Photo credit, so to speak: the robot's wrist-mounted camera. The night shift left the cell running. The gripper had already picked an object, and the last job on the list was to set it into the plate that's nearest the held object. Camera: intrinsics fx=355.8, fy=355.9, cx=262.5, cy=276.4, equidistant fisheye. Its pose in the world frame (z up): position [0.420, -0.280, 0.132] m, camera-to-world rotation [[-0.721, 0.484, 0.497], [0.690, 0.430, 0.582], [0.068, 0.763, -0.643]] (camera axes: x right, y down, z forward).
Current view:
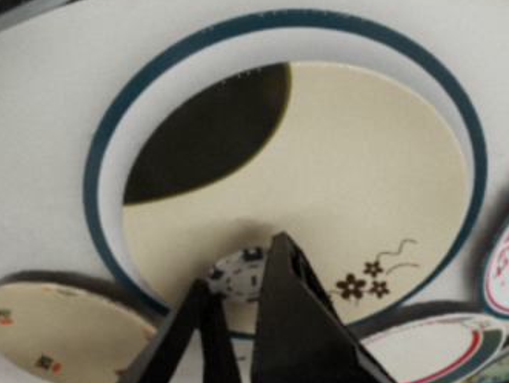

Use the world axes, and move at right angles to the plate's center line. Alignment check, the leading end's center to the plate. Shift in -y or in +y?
+y
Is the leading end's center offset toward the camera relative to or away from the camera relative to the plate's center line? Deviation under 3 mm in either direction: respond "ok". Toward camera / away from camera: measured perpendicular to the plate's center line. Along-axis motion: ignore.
Away
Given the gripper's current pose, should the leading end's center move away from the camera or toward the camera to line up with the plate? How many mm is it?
Toward, 7.2 mm
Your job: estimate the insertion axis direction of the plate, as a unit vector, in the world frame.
[0.00, 0.00, -1.00]
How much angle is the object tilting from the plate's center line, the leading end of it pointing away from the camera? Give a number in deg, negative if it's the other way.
-9
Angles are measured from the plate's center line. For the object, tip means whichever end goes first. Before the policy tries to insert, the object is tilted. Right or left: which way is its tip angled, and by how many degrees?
Left, 6 degrees
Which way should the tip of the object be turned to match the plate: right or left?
Right
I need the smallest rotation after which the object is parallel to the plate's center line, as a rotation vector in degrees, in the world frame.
[11, -1, 0]
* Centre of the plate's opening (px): (304, 240)
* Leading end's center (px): (252, 274)
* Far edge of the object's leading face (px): (257, 295)
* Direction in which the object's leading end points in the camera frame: [-0.18, -0.84, 0.51]
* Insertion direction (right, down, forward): [-0.07, -0.76, 0.64]
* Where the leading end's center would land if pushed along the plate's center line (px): (251, 258)
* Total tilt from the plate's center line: 11°
